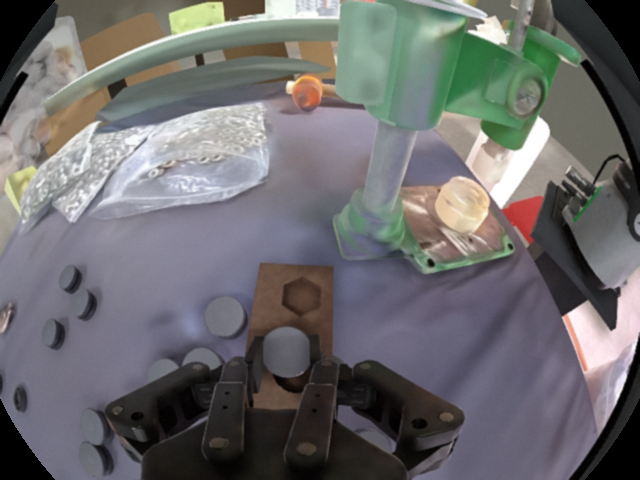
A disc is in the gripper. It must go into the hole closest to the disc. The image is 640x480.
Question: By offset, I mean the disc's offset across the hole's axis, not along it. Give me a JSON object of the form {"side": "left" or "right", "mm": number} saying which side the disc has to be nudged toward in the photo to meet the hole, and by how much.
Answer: {"side": "right", "mm": 5}

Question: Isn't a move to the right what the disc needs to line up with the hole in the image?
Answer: Yes

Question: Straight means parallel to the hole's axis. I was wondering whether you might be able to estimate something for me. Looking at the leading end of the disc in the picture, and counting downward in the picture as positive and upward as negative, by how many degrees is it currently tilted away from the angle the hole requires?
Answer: -4°

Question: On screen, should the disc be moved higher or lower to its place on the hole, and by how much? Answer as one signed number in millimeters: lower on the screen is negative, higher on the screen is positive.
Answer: -10 mm
